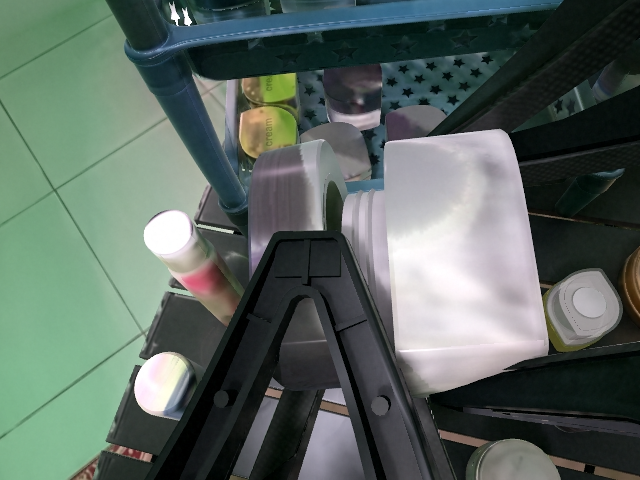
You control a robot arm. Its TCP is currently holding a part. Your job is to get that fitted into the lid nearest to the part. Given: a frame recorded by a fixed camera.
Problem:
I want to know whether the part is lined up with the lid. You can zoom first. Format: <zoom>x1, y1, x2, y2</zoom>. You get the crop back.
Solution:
<zoom>210, 110, 570, 470</zoom>
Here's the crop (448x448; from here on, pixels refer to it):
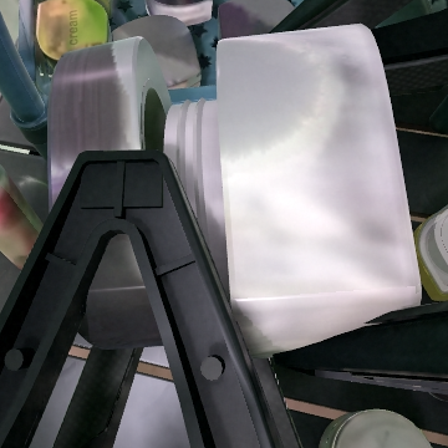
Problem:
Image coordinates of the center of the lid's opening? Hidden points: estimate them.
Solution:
x=168, y=189
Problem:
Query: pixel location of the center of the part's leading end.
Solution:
x=184, y=202
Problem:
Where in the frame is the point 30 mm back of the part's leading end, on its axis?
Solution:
x=358, y=188
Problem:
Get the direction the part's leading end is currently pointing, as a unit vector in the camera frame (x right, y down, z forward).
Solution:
[-0.97, 0.10, 0.23]
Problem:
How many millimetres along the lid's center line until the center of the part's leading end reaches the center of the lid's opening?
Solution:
2.6 mm
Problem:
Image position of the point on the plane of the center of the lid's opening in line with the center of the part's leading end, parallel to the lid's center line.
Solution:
x=170, y=204
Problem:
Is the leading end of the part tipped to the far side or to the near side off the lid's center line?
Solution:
far side
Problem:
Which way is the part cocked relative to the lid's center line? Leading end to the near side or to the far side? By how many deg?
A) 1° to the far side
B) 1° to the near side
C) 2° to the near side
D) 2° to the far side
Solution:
D
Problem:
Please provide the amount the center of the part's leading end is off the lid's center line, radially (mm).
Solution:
2.9 mm
